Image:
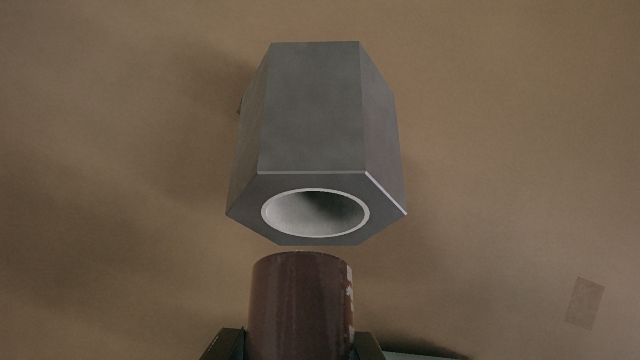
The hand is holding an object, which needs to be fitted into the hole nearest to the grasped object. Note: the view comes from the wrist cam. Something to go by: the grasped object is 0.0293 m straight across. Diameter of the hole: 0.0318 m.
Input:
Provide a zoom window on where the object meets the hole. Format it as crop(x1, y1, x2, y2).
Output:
crop(140, 70, 430, 360)
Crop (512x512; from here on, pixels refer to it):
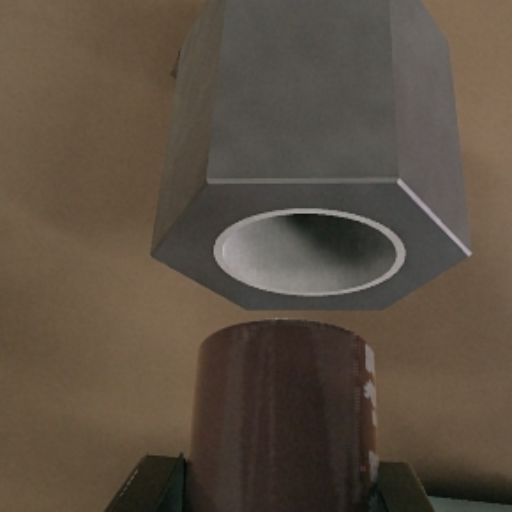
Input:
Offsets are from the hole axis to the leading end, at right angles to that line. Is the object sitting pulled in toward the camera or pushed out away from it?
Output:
Pulled in toward the camera, 1.7 mm.
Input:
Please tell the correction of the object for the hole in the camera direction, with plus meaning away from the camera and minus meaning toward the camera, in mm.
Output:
+1.7 mm
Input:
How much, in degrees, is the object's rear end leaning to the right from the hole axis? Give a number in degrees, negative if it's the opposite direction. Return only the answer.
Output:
1
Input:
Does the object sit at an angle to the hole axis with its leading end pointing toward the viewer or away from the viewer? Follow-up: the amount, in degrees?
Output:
Away, 1 deg
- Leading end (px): (286, 350)
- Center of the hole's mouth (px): (309, 257)
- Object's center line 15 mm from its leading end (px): (283, 442)
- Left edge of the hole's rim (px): (222, 254)
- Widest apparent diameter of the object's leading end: 175 px
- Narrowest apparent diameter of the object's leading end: 62 px
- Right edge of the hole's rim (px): (396, 259)
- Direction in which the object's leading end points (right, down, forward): [0.00, -0.84, 0.54]
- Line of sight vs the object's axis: 70 deg
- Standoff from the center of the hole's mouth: 18.4 mm
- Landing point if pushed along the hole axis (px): (289, 252)
